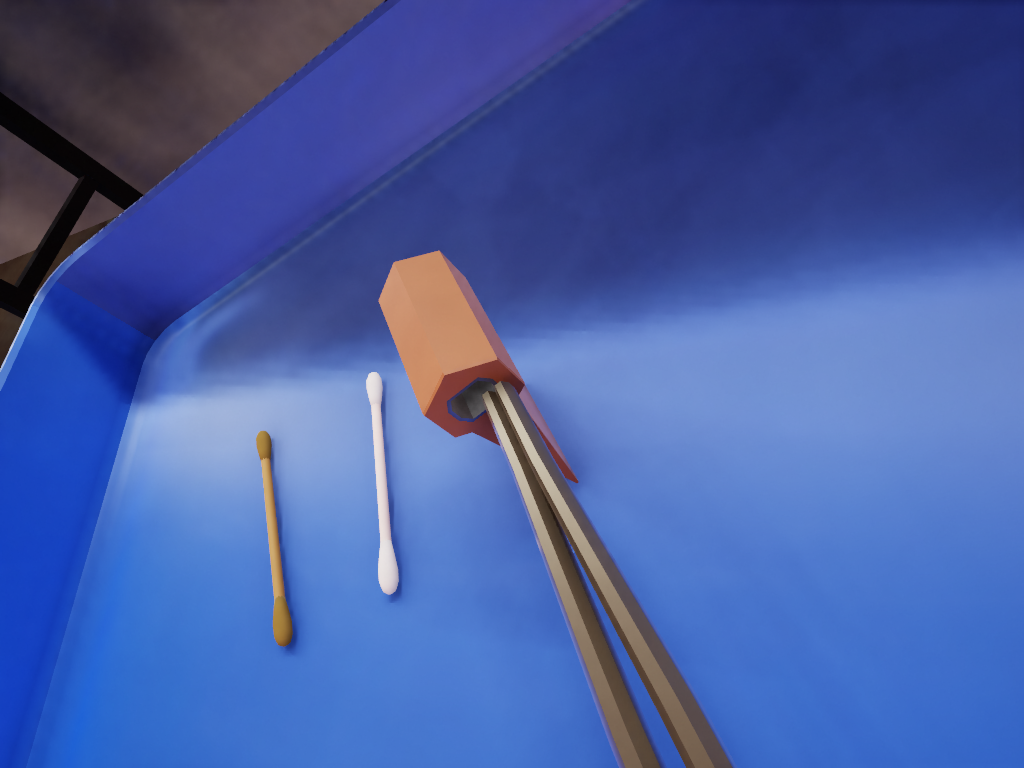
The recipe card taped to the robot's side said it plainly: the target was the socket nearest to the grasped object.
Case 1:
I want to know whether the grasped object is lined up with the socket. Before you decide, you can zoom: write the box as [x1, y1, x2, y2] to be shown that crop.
[370, 320, 580, 530]
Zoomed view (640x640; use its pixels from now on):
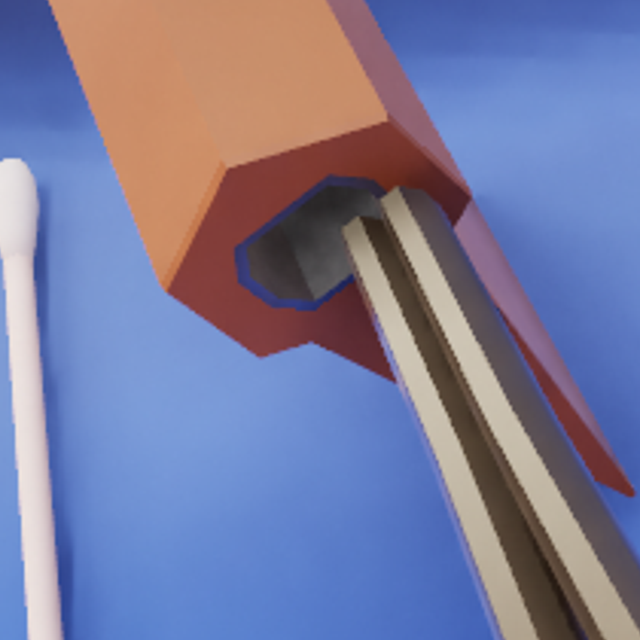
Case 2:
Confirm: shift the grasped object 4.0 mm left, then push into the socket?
No. Swing the grasped object's tail end 4° away from the camera, pivoting on its leading end. Then make that move, and guide it straight in.
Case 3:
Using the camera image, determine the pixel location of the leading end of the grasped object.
[392, 228]
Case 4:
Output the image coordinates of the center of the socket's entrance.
[321, 244]
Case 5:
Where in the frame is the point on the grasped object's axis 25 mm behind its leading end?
[546, 555]
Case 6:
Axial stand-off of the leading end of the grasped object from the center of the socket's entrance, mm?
1.0 mm
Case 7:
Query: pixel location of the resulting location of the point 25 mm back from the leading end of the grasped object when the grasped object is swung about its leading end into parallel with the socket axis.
[566, 567]
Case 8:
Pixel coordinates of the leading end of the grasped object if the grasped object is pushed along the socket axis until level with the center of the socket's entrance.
[386, 217]
